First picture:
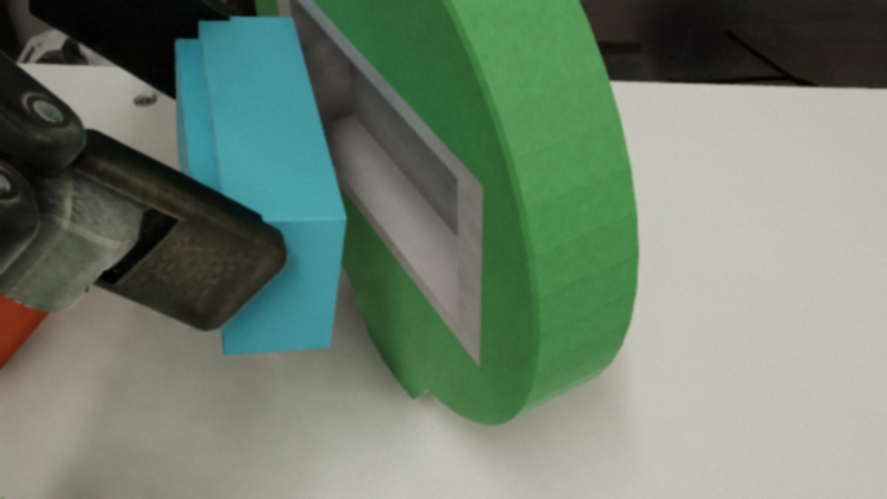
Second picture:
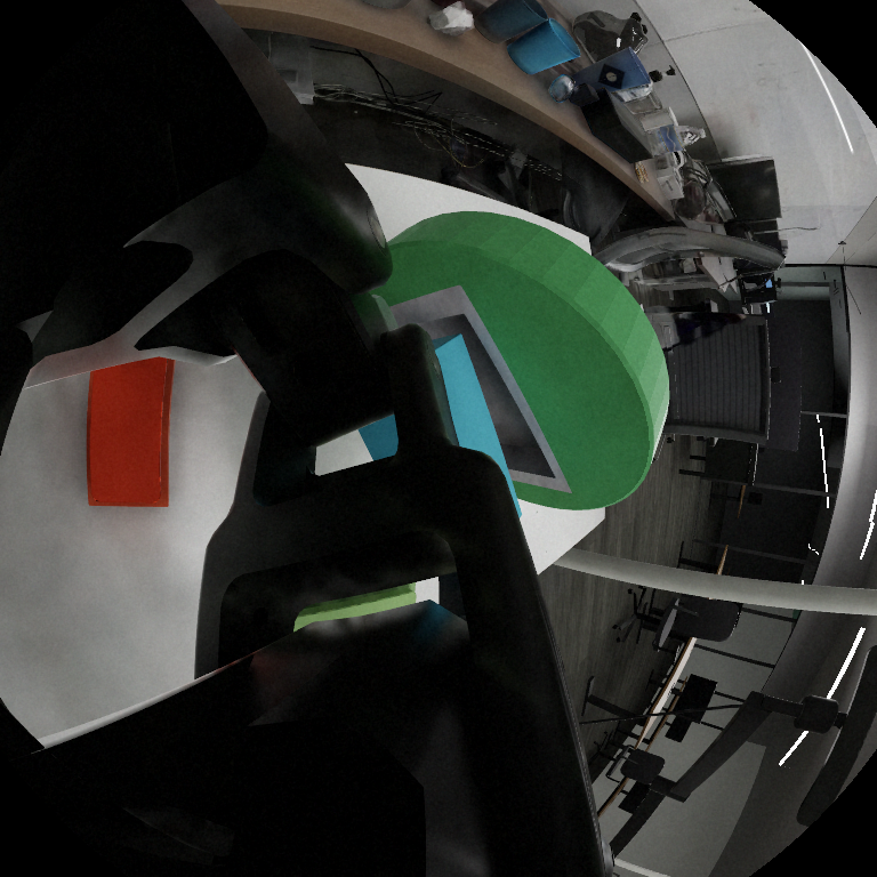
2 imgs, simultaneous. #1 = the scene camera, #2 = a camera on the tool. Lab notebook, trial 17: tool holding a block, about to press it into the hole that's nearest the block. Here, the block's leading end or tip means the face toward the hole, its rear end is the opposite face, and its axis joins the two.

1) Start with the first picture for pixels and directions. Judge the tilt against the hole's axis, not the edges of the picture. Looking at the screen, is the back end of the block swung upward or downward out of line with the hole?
upward
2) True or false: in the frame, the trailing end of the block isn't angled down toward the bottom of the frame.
True
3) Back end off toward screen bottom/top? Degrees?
Toward screen top, 19°
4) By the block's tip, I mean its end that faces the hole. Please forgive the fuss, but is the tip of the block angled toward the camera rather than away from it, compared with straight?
Yes
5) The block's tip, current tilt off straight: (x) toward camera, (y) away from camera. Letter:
x
